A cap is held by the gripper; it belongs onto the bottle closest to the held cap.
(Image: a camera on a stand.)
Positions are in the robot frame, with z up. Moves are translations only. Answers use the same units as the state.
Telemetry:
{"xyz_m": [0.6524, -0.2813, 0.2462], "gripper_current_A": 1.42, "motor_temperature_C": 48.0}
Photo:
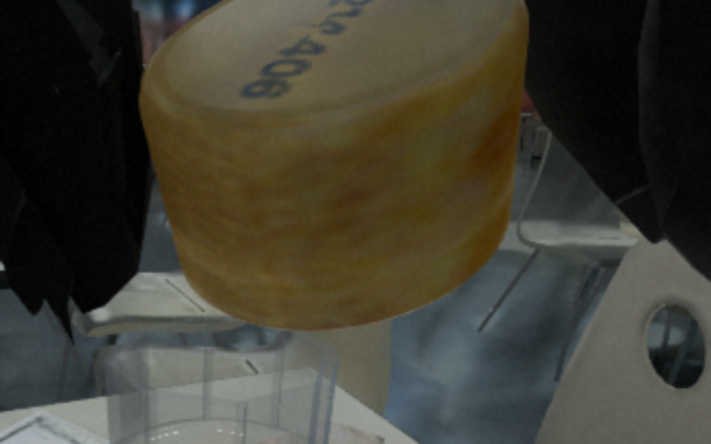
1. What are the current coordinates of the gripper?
[0.6524, -0.2813, 0.2462]
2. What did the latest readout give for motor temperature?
48.0 C
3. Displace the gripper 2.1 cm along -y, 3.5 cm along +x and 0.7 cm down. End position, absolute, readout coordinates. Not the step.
[0.6874, -0.3023, 0.2392]
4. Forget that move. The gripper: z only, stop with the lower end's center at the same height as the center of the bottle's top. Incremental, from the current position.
[0.0000, 0.0000, -0.0126]
